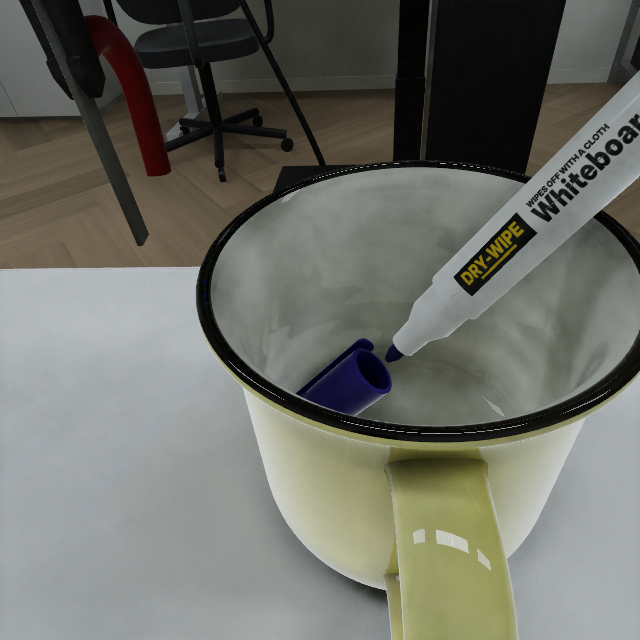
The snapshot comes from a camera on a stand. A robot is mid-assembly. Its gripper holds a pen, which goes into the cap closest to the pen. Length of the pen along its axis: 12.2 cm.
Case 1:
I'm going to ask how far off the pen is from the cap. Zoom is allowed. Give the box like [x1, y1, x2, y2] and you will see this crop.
[310, 290, 460, 440]
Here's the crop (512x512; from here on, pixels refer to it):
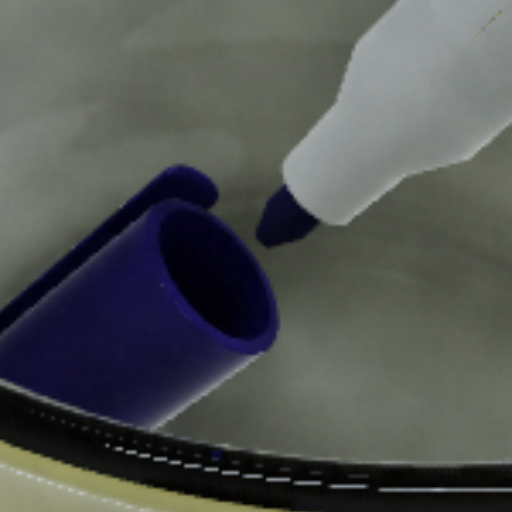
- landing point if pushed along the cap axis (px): x=217, y=275
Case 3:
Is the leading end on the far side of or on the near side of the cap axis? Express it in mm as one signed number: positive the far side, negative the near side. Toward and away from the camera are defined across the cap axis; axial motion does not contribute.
0.1
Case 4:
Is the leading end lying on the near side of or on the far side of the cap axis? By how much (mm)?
0.1 mm to the far side
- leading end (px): x=261, y=241
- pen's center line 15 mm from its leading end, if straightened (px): x=392, y=141
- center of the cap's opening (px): x=215, y=273
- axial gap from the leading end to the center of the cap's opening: 5.4 mm
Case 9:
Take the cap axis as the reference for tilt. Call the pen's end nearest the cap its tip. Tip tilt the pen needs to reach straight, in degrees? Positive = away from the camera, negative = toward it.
-5°
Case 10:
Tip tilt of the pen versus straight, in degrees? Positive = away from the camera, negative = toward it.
+5°
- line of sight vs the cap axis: 60°
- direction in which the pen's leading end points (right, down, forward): [-0.53, 0.63, 0.57]
